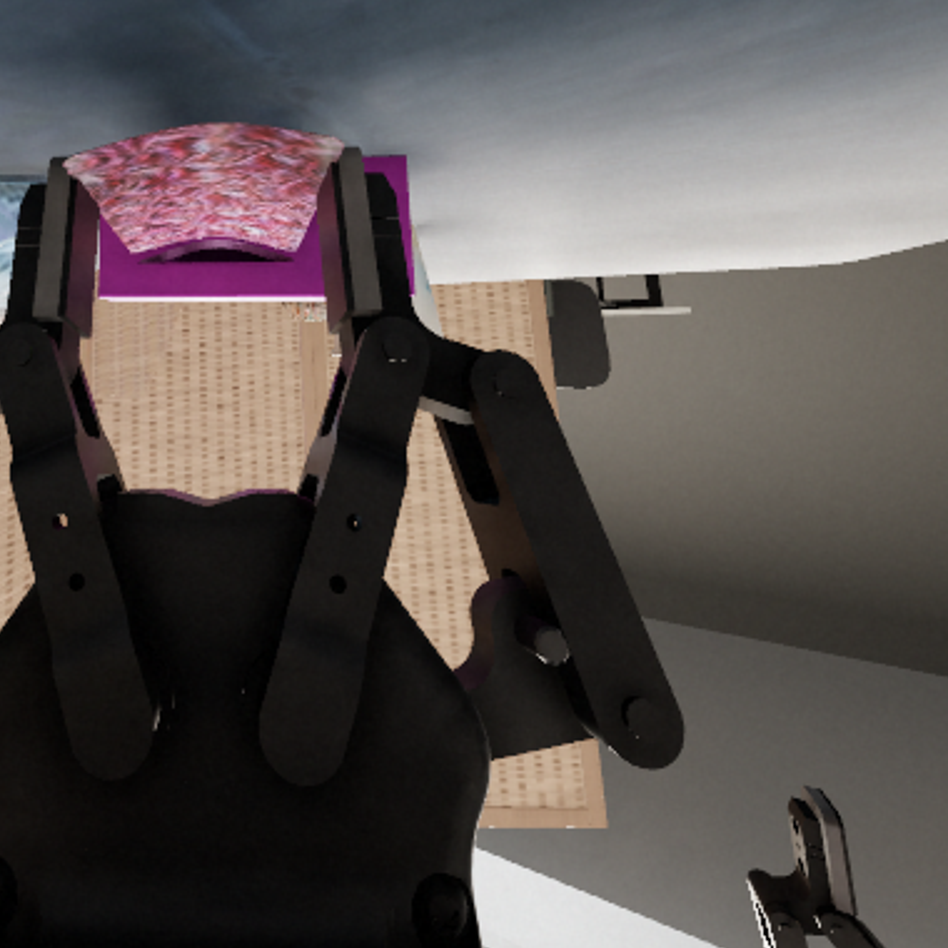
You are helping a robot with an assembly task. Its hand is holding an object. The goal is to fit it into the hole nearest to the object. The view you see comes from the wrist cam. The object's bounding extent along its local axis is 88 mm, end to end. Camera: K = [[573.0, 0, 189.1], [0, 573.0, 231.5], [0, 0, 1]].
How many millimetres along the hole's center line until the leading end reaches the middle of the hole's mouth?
Can't tell exactly when looking along the axis: probably 3 to 25 mm. A side view would settle it.

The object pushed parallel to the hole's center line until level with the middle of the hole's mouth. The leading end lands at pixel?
(214, 251)

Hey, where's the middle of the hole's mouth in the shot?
(215, 251)

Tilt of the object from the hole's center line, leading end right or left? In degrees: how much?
0.4° right

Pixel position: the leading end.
(213, 244)

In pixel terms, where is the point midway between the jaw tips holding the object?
(205, 182)

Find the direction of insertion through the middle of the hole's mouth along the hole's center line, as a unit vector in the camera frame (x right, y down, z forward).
[0.06, 0.17, 0.98]

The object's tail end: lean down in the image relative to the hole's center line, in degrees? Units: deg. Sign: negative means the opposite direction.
-5.5

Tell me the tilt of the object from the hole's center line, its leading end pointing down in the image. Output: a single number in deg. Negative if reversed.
5.5
